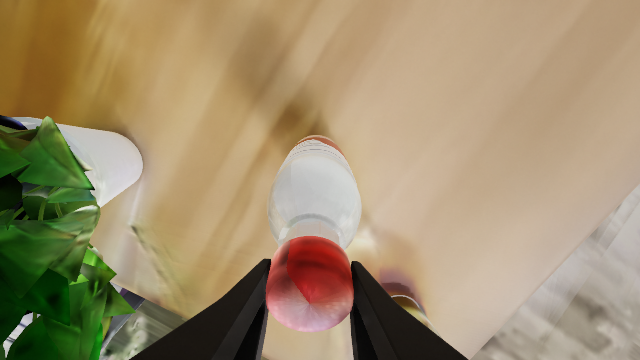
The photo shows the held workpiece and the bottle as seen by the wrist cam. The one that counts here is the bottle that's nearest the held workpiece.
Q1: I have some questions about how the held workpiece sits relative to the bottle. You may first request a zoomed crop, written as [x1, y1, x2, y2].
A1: [270, 220, 380, 330]
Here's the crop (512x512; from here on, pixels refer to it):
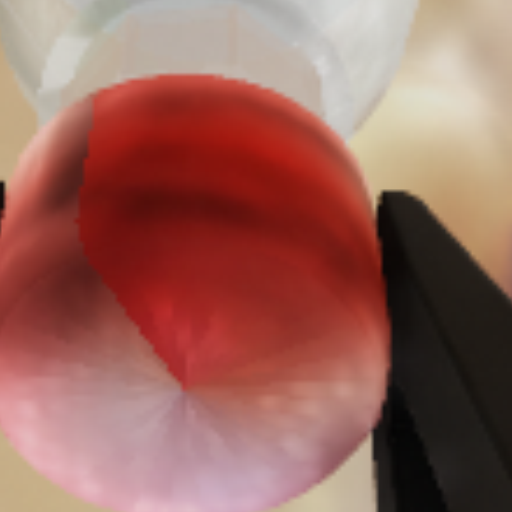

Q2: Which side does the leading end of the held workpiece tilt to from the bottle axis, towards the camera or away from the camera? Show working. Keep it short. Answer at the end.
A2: If it were straight, the held workpiece would be seen about 32° from end-on
It's seen about 42° from end-on
Its back end leans 42 - 32 = 10° away from the camera, so its leading end points towards the camera
Answer: Towards

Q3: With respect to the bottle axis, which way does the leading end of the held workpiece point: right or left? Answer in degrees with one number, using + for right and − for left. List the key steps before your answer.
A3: Leading end at (190, 227)
10 mm back along its center line: (188, 316)
If it were straight, that would be at (187, 298)
The difference has a component of 1.5 px right
At about 12.58 px/mm, that's 1.5 / 12.58 = 0.1 mm
Its back end leans asin(0.1 / 10) = 1° that way, so its leading end points left
Answer: -1
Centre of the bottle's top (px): (190, 197)
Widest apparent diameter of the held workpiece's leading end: 370 px
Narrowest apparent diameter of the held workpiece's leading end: 288 px
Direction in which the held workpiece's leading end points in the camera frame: [-0.01, -0.42, 0.91]
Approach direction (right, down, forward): [0.00, -0.26, 0.97]
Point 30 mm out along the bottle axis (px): (178, 433)
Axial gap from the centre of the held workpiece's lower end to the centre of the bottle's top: 5.2 mm
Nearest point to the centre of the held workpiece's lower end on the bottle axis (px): (188, 229)
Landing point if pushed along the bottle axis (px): (192, 194)
